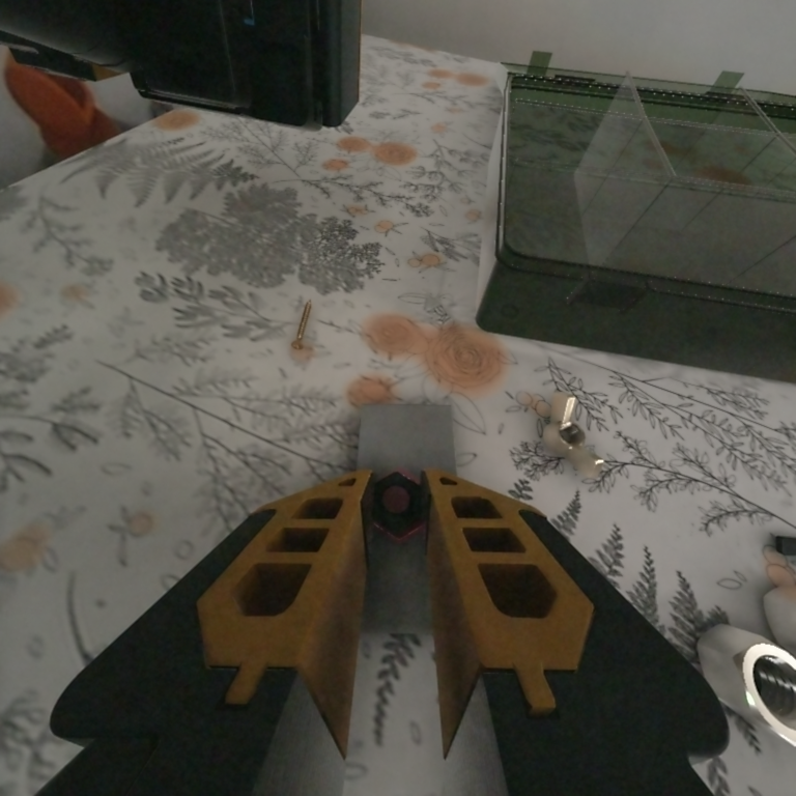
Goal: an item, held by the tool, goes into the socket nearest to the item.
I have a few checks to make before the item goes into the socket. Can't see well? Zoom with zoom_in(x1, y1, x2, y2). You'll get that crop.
zoom_in(340, 470, 480, 610)
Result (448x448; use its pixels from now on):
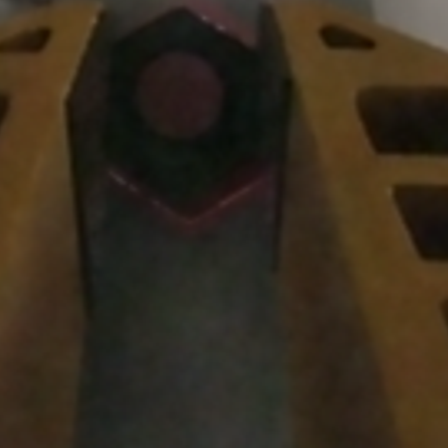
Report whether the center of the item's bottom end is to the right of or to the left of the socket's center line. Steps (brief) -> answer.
Lower end at x=180, y=92, socket at x=191, y=110
Gap along the axis ≈ 4.6 mm
Pushed straight in, it lands at x=179, y=95
Its miss has a component of 11.2 px to the left
Scale that way ≈ 8.24 px/mm
Offset = 11.2 / 8.24 = 1.4 mm
=> Left
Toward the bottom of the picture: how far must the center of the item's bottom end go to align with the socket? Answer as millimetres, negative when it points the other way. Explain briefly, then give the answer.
Lower end at x=180, y=92, socket at x=191, y=110
Gap along the axis ≈ 4.6 mm
Pushed straight in, it lands at x=179, y=95
Its miss has a component of 15.6 px toward the top of the picture
Scale that way ≈ 8.79 px/mm
Offset = 15.6 / 8.79 = 1.8 mm
=> 1.8
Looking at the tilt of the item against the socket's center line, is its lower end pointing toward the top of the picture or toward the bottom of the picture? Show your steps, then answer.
Lower end at x=180, y=92
10 mm back along its center line: x=178, y=102
If it were straight, that would be at x=182, y=84
The difference has a component of 17.1 px toward the bottom of the picture
At about 10.05 px/mm, that's 17.1 / 10.05 = 1.7 mm
Its upper end leans asin(1.7 / 10) = 10° that way, so its lower end points toward the top of the picture
=> Up
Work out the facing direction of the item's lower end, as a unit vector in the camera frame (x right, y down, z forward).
[0.01, 0.26, 0.96]
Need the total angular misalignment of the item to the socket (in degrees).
10
